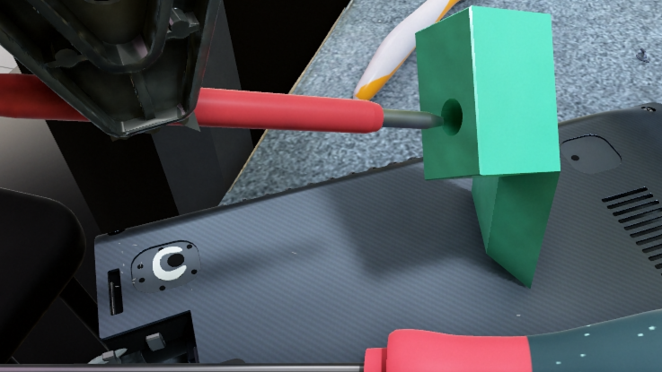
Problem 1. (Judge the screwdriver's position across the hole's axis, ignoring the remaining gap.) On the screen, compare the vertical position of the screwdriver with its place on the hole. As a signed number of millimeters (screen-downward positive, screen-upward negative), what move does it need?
-0.9 mm

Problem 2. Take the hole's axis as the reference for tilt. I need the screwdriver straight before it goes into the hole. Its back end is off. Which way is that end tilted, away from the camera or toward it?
Toward the camera.

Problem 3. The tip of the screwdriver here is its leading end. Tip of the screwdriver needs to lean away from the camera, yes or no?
No

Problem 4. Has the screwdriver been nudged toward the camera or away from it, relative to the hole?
Toward it

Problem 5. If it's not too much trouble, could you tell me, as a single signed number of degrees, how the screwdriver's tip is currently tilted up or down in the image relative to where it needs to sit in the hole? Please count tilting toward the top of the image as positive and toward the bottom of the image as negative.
-2.8°
